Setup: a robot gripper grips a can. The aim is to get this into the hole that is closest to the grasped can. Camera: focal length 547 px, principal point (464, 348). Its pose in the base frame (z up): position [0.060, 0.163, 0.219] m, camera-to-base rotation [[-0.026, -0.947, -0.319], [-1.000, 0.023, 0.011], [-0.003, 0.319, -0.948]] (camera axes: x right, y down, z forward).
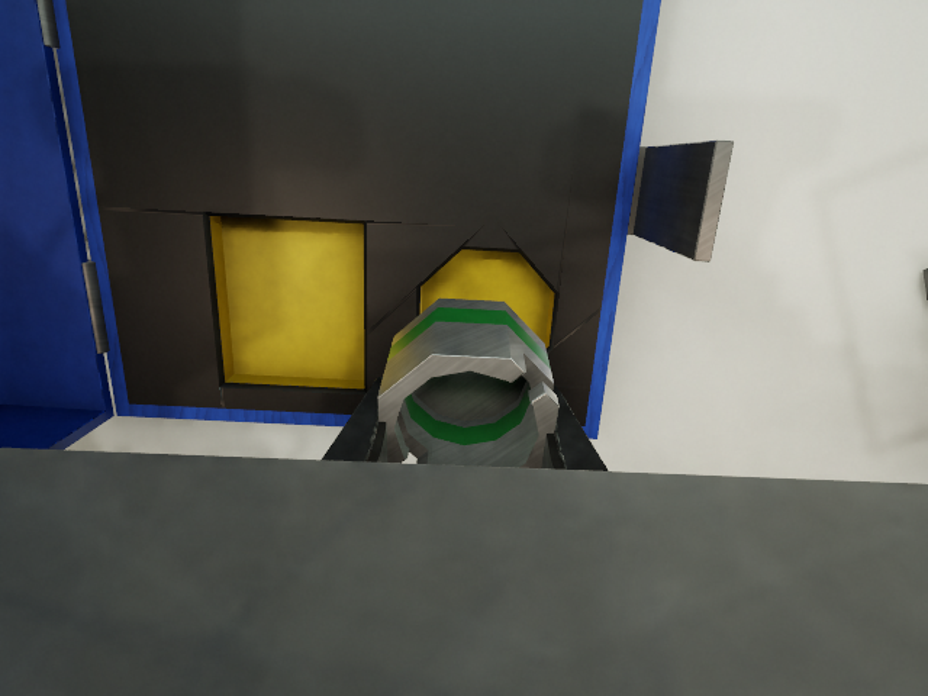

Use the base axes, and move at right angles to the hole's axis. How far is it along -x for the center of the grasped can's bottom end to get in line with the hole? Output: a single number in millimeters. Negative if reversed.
-6
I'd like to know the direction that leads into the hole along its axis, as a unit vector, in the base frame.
[0.00, 0.00, -1.00]
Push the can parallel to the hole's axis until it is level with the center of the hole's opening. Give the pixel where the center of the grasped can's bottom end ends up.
(467, 337)
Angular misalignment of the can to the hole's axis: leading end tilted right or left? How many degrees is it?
Right, 1°
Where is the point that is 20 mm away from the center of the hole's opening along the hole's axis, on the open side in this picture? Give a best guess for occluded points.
(487, 337)
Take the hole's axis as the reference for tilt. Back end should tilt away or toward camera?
toward
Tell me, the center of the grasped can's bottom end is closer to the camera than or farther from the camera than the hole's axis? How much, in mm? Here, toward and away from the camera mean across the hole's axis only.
Farther, 6 mm
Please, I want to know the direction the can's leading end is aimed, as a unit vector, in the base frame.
[0.19, -0.02, -0.98]
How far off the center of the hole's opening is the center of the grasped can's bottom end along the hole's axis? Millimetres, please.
27 mm
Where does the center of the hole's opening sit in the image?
(485, 318)
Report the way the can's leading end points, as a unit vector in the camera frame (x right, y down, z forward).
[0.02, -0.49, 0.87]
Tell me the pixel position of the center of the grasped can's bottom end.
(467, 366)
